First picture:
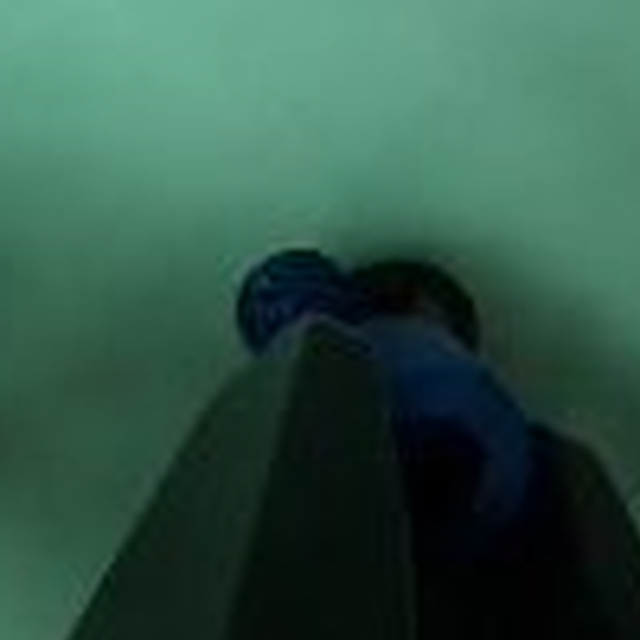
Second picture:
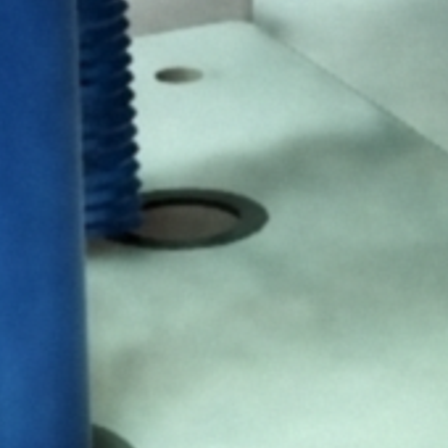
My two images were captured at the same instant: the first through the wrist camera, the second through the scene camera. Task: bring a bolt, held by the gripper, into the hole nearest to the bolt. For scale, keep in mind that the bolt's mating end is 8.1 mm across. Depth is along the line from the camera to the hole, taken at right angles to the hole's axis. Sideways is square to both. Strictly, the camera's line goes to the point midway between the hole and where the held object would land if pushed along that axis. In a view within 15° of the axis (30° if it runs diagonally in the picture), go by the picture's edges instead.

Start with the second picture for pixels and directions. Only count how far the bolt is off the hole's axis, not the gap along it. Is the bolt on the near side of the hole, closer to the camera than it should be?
Yes
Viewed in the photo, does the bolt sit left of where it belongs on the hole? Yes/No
Yes
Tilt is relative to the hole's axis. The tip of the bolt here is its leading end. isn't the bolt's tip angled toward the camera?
yes
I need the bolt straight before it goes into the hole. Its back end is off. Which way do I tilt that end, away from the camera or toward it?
Toward the camera.
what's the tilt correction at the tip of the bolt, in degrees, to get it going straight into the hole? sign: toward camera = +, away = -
-7°
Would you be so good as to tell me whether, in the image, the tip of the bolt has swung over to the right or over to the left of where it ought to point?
It has swung 2° over to the right.
